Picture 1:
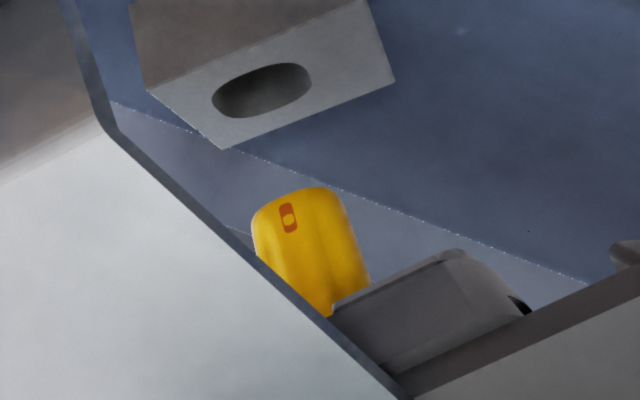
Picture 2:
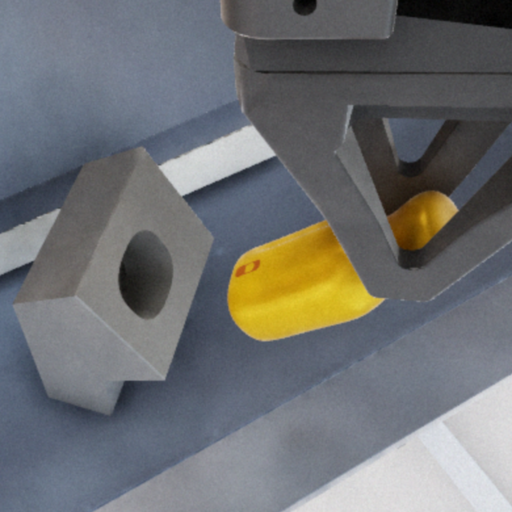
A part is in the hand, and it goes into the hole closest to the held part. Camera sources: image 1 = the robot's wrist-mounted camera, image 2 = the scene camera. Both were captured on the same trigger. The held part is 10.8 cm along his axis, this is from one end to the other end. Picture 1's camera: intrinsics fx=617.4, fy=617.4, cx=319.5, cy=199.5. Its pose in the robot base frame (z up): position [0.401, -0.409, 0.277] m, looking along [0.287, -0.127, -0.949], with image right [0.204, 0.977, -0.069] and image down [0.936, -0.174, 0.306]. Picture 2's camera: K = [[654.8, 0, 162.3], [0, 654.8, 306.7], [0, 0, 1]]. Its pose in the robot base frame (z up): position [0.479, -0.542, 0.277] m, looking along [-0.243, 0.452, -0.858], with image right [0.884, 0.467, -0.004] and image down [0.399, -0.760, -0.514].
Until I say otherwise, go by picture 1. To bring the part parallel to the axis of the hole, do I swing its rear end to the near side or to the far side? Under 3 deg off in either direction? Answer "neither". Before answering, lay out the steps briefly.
If it were straight, the part would be seen about 71° from end-on
It's seen about 59° from end-on
Its rear end leans 71 - 59 = 12° to the near side, so its leading end points to the far side
=> far side
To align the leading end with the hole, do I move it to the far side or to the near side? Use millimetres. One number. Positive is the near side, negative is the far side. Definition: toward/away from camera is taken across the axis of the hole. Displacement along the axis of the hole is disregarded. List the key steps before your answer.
Picture 1: leading end at (295, 208), hole at (262, 92)
Picture 2: leading end at (249, 298), hole at (147, 274)
Let g be the gap along the axis, d the offset away from picture 1's camera, and s the offset to the right in picture 1
s ≈ 0.1 mm
In picture 1 it looks 34.1 mm out along the axis: 0.87 g + 0.5 d = 34.1
In picture 2 it looks 11.4 mm across the axis (down is positive): 0.82 d - 0.57 s = 11.4
Solving: g = 31.2 mm, d = 14.0 mm
=> 14.0
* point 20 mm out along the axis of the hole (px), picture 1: (280, 154)
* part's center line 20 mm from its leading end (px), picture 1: (313, 268)
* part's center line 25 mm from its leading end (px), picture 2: (319, 275)
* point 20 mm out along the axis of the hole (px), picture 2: (198, 267)
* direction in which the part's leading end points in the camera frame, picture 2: [-0.67, 0.24, 0.71]
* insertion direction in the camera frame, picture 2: [-0.78, 0.08, 0.62]
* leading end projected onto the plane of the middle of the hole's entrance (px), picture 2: (167, 306)
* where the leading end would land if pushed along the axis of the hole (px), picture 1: (269, 114)
